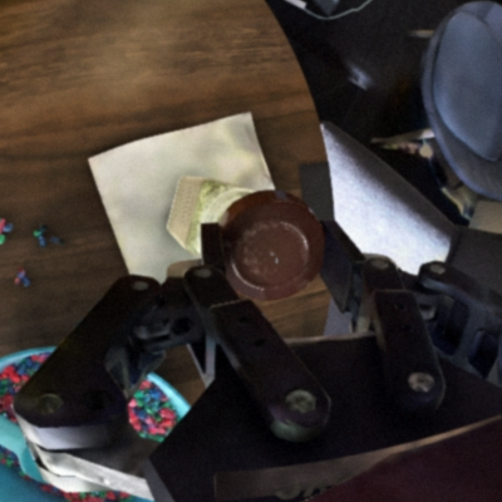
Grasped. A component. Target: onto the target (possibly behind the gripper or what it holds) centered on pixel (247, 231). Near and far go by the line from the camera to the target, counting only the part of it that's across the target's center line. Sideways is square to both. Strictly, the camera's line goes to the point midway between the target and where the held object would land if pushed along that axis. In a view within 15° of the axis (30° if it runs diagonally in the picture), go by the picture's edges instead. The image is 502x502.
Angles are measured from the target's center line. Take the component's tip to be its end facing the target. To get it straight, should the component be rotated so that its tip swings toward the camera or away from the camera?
Toward the camera
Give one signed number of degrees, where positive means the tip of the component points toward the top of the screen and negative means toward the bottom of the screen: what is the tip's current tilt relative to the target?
19
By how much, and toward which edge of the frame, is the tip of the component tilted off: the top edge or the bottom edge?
19° toward the top edge
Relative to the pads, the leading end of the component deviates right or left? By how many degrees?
2° right
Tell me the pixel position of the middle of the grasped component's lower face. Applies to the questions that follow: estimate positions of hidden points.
(267, 240)
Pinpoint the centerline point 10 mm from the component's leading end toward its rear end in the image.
(271, 251)
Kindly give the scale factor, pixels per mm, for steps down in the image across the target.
2.1
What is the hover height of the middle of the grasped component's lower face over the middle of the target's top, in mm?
25.9
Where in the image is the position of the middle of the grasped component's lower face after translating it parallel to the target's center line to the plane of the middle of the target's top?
(247, 231)
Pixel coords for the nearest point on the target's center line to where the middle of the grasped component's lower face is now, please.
(267, 240)
